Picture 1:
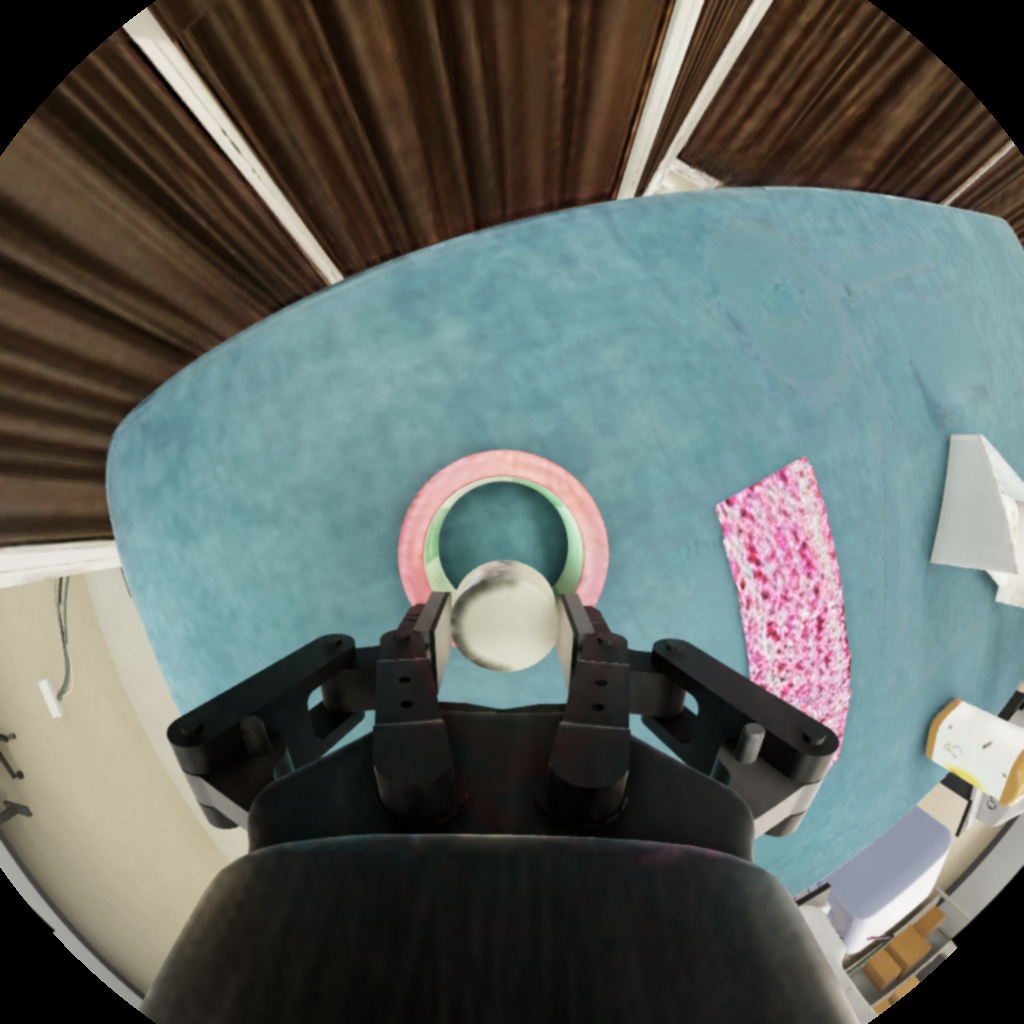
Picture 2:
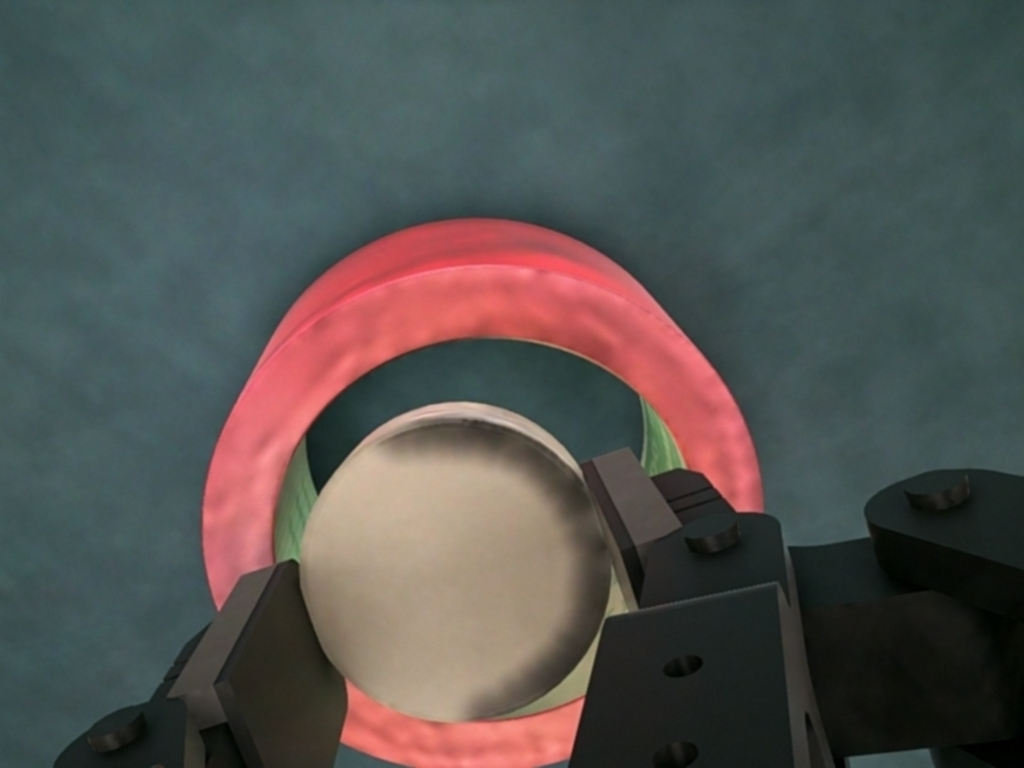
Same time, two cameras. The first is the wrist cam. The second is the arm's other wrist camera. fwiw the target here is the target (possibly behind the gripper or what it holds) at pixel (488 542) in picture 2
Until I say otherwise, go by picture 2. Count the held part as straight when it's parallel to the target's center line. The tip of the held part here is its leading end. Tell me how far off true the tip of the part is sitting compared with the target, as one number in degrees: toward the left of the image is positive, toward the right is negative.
-3°
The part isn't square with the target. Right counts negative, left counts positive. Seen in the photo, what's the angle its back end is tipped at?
3°
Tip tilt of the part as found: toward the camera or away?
As found, the tip is tilted 13° away from the camera.
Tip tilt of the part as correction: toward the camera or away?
As correction, the tip should be tilted 13° toward the camera.
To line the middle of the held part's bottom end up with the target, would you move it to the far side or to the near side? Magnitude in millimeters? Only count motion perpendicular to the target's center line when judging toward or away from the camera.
far side, 15.5 mm
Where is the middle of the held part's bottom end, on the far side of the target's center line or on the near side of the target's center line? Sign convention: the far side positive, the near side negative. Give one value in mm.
-15.5
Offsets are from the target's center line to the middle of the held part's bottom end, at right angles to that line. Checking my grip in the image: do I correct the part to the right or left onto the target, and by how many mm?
Right, 4.4 mm
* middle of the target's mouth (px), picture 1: (503, 557)
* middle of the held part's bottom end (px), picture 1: (504, 606)
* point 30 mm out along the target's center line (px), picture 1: (503, 567)
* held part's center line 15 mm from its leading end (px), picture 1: (504, 624)
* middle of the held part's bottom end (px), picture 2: (460, 538)
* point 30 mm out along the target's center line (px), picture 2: (499, 635)
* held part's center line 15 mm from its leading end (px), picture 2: (456, 567)
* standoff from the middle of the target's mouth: 27.9 mm
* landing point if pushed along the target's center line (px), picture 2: (456, 464)
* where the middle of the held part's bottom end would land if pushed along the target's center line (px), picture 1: (504, 591)
